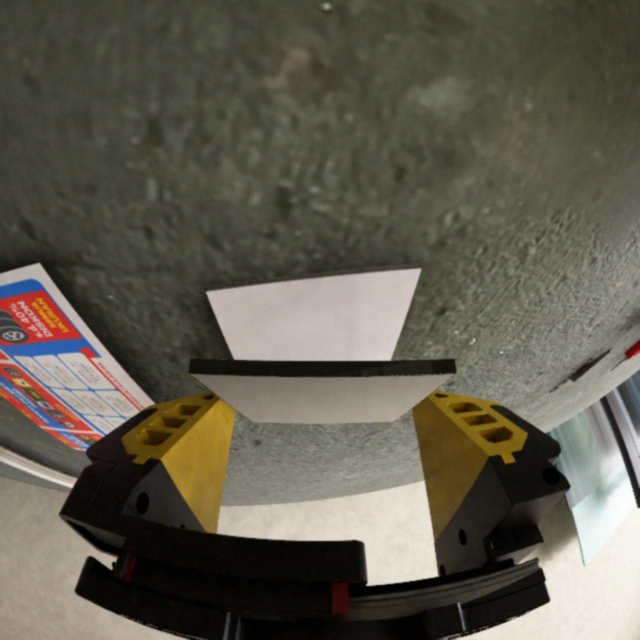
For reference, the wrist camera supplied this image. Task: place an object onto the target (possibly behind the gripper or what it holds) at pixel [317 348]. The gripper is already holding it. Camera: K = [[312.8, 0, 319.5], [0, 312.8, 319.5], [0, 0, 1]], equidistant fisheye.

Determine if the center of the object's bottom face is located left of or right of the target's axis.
Left
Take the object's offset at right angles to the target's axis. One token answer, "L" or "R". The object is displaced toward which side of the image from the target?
L
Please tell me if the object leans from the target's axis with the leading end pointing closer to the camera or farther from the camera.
Closer
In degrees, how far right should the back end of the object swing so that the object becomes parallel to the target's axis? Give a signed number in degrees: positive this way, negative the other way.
9
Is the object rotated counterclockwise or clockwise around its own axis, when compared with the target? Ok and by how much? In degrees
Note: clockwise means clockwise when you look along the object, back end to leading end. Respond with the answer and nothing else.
1 degree counterclockwise
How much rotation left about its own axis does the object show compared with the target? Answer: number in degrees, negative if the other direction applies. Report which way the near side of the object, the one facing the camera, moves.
1
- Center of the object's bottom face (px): (324, 396)
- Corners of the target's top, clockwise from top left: (204, 291), (422, 268), (383, 380), (250, 398)
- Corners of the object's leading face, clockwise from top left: (190, 358), (457, 356), (394, 413), (252, 414)
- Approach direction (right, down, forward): [-0.15, -0.78, 0.60]
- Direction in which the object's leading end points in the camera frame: [0.00, -0.89, 0.46]
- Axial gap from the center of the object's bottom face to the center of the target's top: 24.6 mm
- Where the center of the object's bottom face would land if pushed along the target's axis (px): (315, 348)
